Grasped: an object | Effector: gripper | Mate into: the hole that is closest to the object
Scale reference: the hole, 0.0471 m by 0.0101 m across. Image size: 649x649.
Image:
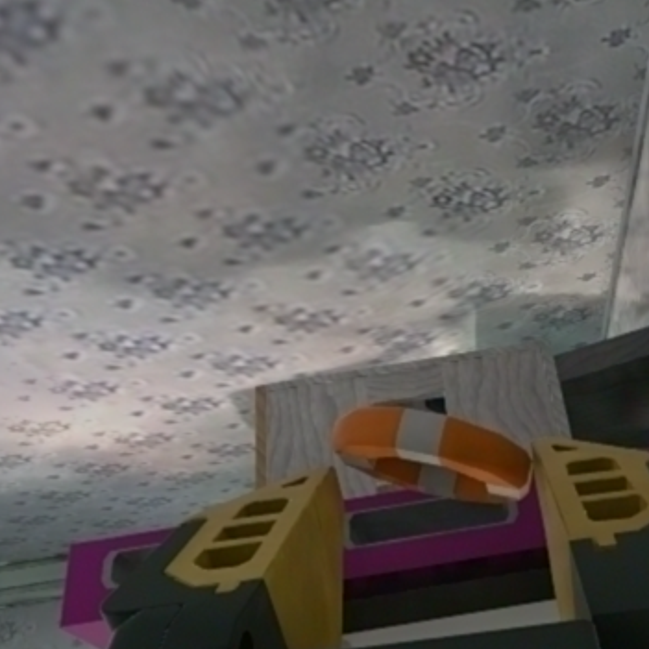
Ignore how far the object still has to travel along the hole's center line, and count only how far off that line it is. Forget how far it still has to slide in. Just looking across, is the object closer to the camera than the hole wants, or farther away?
closer
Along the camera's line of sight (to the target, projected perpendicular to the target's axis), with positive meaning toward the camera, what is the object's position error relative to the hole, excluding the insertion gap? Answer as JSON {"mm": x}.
{"mm": 4.6}
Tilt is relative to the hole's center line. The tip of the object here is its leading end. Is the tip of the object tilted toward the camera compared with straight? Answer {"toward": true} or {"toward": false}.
{"toward": false}
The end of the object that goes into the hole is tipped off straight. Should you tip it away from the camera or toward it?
toward
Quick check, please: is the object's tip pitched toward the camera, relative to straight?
No
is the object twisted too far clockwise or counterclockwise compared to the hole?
clockwise
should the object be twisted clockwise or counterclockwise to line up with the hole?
counterclockwise
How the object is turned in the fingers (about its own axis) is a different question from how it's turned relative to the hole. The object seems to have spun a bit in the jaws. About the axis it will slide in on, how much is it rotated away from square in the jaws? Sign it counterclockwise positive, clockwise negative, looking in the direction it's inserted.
-19°
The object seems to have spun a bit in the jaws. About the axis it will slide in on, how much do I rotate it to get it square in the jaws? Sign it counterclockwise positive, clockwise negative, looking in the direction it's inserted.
19°
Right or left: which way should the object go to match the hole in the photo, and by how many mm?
Left, 6.6 mm
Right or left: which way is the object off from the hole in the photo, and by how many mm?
Right, 6.6 mm
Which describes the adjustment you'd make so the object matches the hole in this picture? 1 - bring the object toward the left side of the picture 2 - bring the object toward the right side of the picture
1
